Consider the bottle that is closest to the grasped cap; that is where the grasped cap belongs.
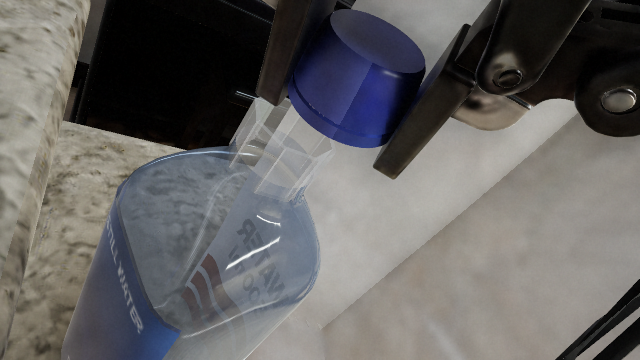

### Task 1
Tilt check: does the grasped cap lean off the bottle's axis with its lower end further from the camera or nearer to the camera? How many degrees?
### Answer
Further, 9 degrees

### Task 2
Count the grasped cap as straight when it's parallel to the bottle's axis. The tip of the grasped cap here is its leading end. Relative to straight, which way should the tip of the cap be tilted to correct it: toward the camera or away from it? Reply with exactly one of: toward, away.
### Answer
toward

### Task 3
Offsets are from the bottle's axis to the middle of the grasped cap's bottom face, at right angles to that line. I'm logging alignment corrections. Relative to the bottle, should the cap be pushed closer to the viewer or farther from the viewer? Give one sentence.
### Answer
It should be pushed closer to the viewer.

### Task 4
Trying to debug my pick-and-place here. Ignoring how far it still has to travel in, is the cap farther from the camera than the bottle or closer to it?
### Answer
Farther
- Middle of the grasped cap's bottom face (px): (341, 108)
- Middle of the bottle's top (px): (296, 125)
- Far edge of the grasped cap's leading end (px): (356, 83)
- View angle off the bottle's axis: 61 degrees
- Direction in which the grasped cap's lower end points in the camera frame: [-0.37, 0.63, 0.68]
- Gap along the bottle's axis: 0.009 m
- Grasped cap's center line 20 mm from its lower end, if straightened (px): (387, 47)
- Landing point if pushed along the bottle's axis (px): (323, 133)
